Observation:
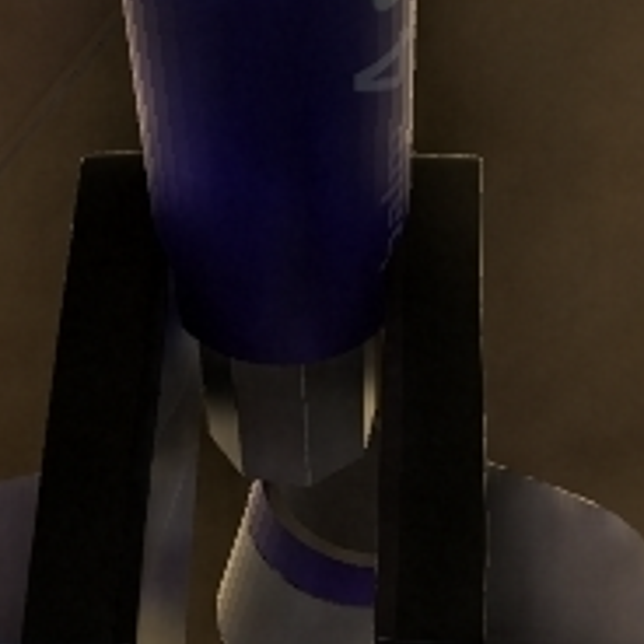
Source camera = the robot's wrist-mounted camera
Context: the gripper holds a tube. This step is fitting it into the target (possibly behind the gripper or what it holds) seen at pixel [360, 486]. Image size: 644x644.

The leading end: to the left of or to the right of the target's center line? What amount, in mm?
7 mm left

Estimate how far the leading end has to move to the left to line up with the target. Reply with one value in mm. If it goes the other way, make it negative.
-7
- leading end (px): [292, 418]
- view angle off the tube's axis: 37 deg

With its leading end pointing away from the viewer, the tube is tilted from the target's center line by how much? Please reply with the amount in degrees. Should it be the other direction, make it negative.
+11

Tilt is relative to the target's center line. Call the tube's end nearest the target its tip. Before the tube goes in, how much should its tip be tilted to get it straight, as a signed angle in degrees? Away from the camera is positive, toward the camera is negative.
-11°
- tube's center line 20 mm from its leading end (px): [285, 252]

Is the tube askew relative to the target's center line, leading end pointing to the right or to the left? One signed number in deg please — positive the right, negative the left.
+12

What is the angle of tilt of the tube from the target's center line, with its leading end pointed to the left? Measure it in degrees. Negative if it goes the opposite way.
-12
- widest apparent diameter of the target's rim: 172 px
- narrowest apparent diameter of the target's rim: 123 px
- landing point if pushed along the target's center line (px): [265, 499]

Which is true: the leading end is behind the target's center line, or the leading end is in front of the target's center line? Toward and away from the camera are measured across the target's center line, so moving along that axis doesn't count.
in front
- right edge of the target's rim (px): [441, 516]
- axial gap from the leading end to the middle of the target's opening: 10 mm
